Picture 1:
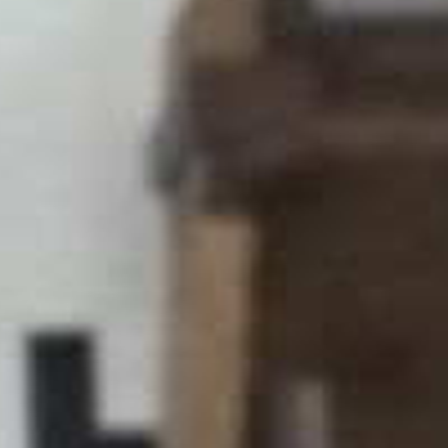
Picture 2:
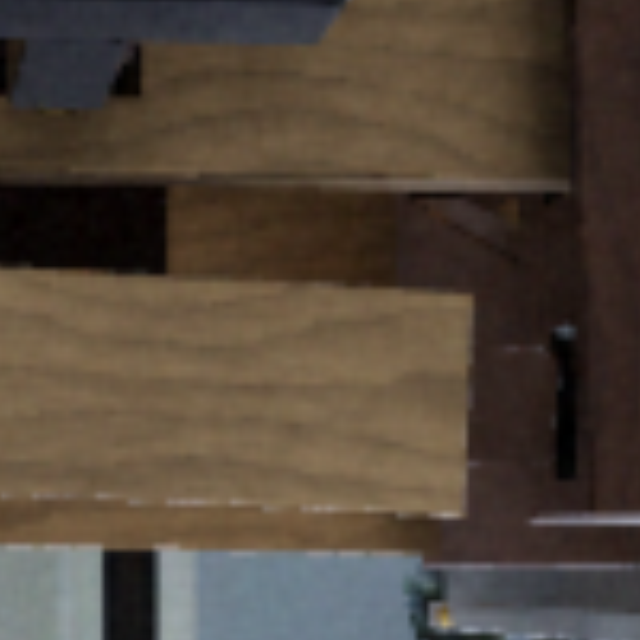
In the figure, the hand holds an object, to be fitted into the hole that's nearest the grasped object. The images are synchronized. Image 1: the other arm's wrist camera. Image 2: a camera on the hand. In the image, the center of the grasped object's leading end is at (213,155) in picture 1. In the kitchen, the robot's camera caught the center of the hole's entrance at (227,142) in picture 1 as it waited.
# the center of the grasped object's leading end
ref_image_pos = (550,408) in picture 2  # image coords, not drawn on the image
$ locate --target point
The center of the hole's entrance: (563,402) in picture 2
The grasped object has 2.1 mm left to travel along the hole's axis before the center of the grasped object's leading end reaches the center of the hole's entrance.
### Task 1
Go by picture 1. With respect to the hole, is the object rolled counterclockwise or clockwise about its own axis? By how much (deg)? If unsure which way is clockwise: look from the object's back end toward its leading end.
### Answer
clockwise, 6°
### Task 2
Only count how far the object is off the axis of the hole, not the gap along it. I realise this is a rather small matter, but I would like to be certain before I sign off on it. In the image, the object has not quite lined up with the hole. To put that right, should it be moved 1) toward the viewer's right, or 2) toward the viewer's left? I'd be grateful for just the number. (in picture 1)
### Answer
1
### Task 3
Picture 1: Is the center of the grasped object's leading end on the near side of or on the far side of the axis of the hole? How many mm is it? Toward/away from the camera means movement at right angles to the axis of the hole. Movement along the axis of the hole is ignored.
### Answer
near side, 1 mm
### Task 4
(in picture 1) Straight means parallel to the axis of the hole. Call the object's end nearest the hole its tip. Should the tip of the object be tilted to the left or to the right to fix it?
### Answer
The tip should be tilted to the left.
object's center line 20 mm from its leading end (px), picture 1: (206,282)
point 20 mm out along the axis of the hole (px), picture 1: (234,269)
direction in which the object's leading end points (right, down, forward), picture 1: [0.06, -0.99, -0.10]
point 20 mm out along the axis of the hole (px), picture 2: (365,398)
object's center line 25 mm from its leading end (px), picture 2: (308,395)
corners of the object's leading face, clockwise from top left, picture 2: (543,352), (562,352), (557,465), (539,463)
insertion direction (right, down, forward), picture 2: [1.00, 0.02, -0.03]
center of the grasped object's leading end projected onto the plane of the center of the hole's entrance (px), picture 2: (571,408)
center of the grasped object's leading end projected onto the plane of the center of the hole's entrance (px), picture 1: (212,142)
